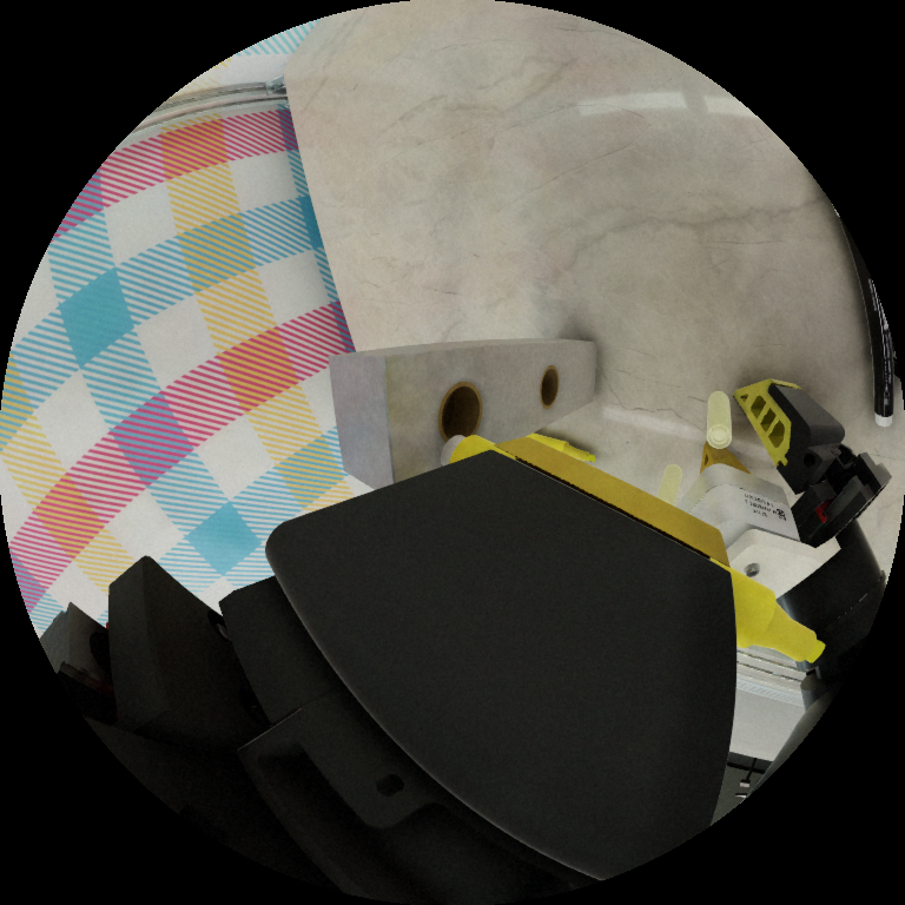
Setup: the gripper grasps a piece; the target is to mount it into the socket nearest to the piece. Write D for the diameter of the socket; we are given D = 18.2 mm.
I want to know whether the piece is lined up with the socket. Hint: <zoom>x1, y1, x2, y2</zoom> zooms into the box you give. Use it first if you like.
<zoom>330, 360, 540, 570</zoom>
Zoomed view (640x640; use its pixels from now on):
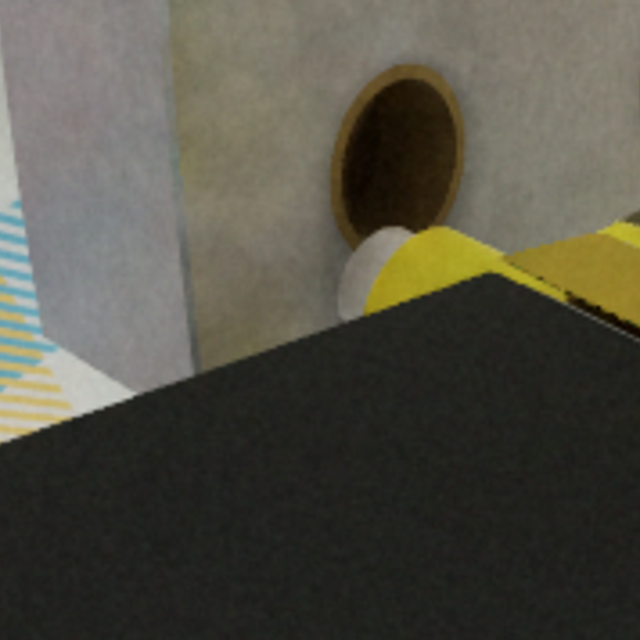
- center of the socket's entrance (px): (402, 165)
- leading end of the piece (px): (376, 277)
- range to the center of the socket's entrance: 10.0 cm
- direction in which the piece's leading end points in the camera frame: [-0.70, -0.39, 0.60]
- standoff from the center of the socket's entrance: 2.1 mm
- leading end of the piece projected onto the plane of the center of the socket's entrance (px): (360, 272)
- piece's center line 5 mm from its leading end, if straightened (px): (413, 289)

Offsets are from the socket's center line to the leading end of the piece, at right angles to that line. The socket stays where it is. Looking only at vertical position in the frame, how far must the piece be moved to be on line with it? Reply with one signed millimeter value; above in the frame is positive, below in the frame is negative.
+11.9 mm

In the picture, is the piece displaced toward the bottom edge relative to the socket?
Yes

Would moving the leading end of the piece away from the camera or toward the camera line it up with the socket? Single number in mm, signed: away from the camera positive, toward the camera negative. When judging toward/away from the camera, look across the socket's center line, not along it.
1.9

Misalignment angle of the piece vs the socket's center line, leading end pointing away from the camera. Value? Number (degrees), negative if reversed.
-2

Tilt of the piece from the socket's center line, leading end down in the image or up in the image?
up

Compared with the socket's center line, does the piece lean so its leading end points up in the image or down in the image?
up
